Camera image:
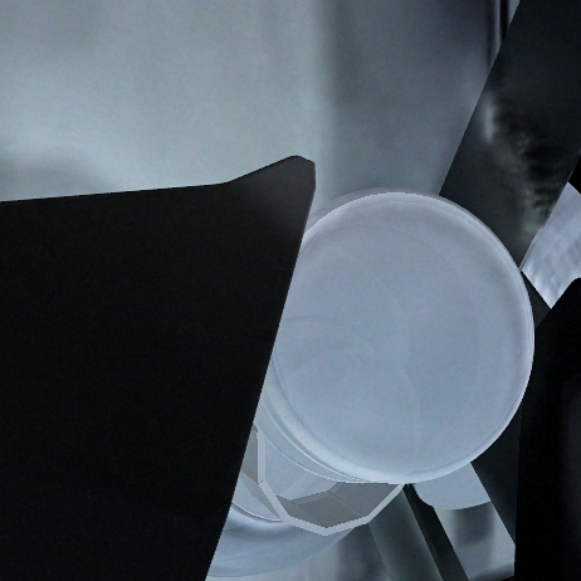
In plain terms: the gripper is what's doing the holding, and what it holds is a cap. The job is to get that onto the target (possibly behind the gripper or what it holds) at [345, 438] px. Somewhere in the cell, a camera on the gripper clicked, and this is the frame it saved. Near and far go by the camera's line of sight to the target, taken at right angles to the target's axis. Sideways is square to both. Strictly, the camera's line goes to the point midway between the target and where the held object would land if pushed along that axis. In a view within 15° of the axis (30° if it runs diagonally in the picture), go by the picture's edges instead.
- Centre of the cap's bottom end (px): [372, 339]
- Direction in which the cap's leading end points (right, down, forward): [-0.40, 0.24, 0.89]
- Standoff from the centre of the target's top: 27.3 mm
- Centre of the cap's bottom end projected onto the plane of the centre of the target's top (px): [302, 322]

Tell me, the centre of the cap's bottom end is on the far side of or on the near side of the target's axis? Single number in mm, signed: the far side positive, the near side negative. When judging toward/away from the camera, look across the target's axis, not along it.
-18.3

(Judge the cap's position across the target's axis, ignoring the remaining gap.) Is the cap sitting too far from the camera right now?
No

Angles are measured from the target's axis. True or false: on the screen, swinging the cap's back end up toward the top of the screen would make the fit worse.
True

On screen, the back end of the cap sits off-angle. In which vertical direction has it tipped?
Up

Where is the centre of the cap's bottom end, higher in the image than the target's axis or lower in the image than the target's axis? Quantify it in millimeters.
Higher, 17.2 mm

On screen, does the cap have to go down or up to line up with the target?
Down

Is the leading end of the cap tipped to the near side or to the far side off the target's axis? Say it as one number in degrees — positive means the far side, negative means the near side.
15.5

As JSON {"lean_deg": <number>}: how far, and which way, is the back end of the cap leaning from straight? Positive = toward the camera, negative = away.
{"lean_deg": 15.5}
